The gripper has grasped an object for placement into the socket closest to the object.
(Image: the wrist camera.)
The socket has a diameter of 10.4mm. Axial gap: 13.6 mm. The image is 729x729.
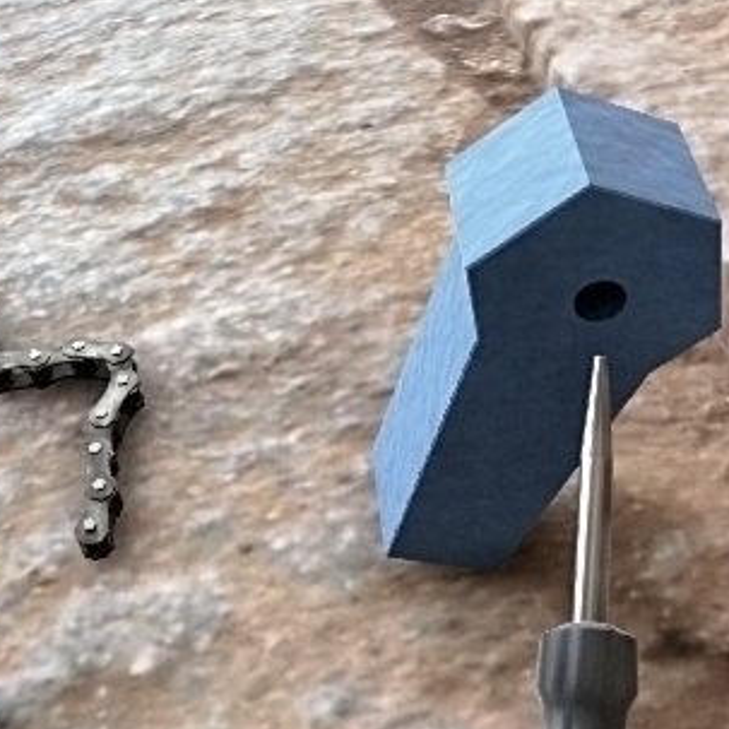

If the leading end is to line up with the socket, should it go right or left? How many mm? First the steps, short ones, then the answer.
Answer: Leading end at (600, 358), socket at (600, 301)
Gap along the axis ≈ 13.6 mm
Pushed straight in, it lands at (586, 309)
Its miss has a component of 15.9 px left
Scale that way ≈ 5.27 px/mm
Offset = 15.9 / 5.27 = 3.0 mm
Answer: 3.0 mm right
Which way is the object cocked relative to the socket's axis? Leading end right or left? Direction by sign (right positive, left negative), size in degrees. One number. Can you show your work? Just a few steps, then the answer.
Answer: Leading end at (600, 358)
50 mm back along its center line: (590, 624)
If it were straight, that would be at (667, 577)
The difference has a component of 90.9 px left
At about 6.19 px/mm, that's 90.9 / 6.19 = 14.7 mm
Its tail end leans asin(14.7 / 50) = 17° that way, so its leading end points right
Answer: 17
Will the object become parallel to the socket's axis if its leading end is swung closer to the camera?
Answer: No
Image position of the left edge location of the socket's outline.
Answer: (574, 309)
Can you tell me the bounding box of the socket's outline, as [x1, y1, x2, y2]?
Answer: [573, 281, 626, 321]
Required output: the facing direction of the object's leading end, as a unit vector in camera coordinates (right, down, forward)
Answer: [0.03, -0.87, 0.49]
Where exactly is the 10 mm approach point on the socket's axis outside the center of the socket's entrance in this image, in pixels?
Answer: (611, 337)
